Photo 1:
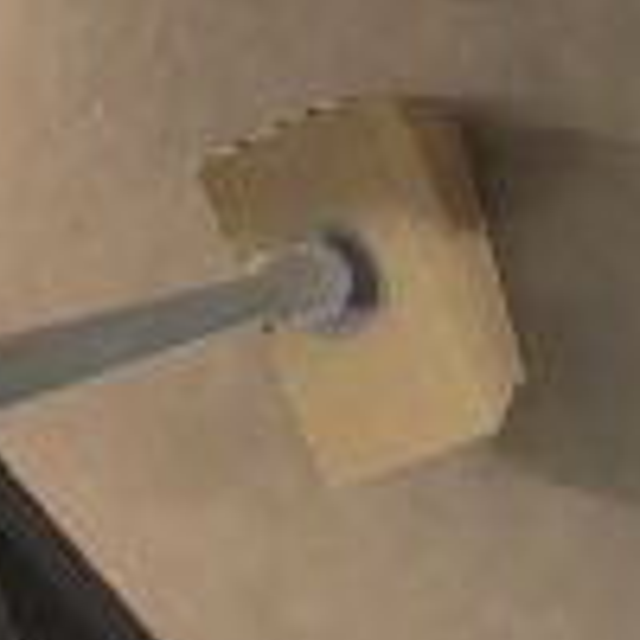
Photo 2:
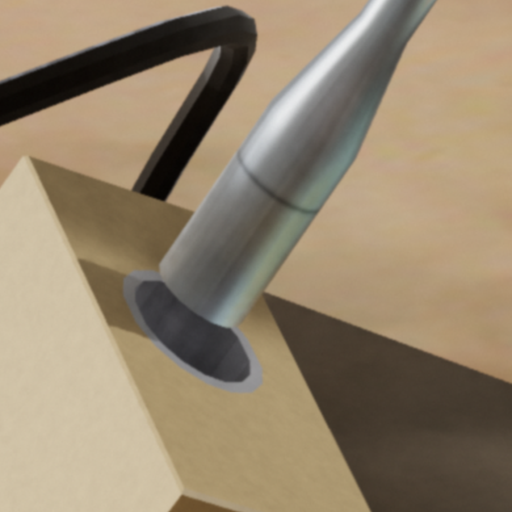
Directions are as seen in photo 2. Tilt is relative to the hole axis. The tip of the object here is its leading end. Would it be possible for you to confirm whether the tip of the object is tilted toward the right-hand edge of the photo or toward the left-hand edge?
It is tilted toward the right-hand edge.

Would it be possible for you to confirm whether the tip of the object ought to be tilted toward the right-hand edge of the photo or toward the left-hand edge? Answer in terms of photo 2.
It ought to be tilted toward the left-hand edge.

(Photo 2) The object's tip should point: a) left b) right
a

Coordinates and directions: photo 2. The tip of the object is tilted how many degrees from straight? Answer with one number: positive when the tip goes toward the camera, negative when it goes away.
+3°

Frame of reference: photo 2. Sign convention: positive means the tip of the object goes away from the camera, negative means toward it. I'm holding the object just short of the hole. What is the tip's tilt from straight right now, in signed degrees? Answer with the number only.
-3

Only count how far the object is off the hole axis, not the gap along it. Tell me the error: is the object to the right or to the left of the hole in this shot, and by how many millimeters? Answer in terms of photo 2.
To the left, 2.2 millimeters

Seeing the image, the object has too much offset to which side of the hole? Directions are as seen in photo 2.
The left

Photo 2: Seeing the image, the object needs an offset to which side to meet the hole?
The right
